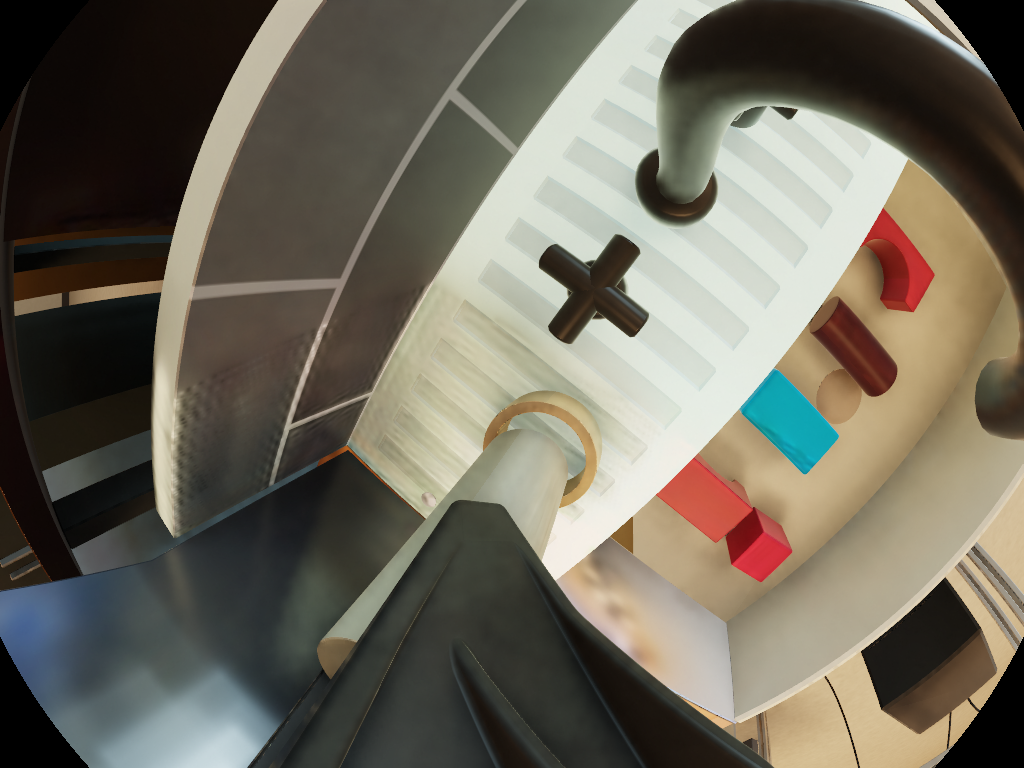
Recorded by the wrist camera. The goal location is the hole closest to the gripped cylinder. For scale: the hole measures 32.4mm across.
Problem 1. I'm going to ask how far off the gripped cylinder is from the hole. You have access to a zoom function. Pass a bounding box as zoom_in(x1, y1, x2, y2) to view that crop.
zoom_in(410, 370, 620, 580)
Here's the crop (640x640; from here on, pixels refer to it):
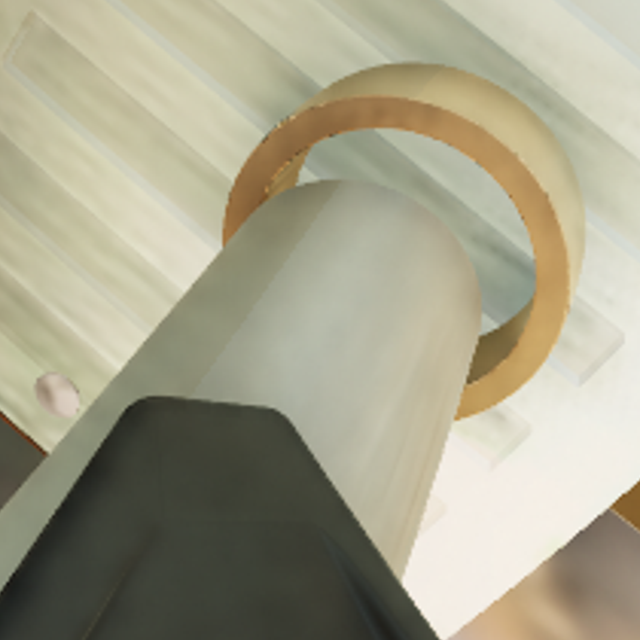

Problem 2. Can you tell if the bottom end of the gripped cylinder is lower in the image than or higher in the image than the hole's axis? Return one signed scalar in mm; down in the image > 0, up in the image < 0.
3

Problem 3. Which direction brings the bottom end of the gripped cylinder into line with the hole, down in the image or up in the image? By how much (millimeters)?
up, 3 mm

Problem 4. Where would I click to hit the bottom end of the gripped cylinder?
(350, 301)

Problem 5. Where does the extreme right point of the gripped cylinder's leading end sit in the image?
(482, 315)

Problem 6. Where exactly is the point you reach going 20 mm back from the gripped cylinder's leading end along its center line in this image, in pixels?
(301, 392)

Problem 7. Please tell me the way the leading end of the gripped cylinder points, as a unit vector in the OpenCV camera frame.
[0.26, -0.24, 0.93]

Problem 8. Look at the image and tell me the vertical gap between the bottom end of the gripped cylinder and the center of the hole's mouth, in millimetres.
4 mm

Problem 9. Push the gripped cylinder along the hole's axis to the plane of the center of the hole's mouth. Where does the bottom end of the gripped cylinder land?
(361, 286)

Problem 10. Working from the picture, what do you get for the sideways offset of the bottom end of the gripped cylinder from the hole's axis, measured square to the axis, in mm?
4 mm

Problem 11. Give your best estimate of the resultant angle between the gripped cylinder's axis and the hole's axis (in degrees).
4°
